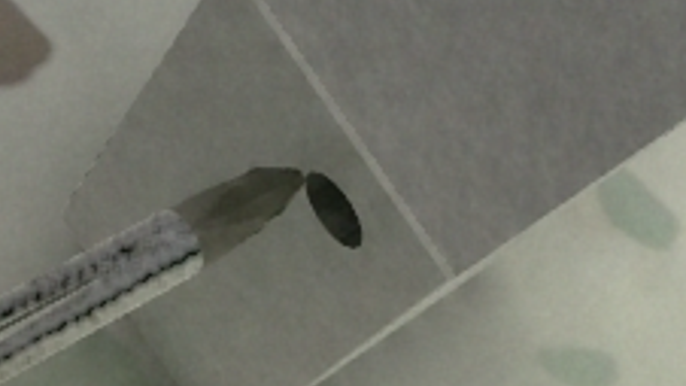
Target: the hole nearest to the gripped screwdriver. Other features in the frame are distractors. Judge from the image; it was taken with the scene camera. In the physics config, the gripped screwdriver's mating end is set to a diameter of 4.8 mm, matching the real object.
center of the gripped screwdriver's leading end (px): [300, 176]
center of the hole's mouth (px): [333, 210]
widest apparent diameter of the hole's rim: 90 px
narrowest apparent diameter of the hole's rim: 36 px
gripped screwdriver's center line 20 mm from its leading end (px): [57, 308]
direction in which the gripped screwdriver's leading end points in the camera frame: [0.62, -0.39, 0.68]
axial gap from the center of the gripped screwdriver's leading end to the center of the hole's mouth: 3.3 mm
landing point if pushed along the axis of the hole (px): [337, 152]
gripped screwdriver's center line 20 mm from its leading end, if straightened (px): [51, 330]
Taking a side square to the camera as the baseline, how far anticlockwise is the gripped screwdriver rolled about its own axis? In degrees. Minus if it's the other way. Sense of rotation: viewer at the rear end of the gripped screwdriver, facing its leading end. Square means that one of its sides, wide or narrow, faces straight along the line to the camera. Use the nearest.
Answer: 7
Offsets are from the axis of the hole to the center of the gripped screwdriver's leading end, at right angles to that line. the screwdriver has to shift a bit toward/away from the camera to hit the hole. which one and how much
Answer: away, 6.1 mm
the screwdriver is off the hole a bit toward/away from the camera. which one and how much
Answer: toward, 6.1 mm
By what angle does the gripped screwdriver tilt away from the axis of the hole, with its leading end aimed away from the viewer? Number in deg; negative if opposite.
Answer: 8
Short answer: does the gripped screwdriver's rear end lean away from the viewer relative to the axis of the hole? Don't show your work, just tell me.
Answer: no
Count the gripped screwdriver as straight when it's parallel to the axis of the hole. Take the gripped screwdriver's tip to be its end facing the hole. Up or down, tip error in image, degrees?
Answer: Down 3°
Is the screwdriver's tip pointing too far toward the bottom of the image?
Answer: Yes
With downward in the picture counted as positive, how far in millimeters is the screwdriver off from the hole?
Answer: -3.3 mm
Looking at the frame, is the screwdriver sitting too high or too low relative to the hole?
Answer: Too high
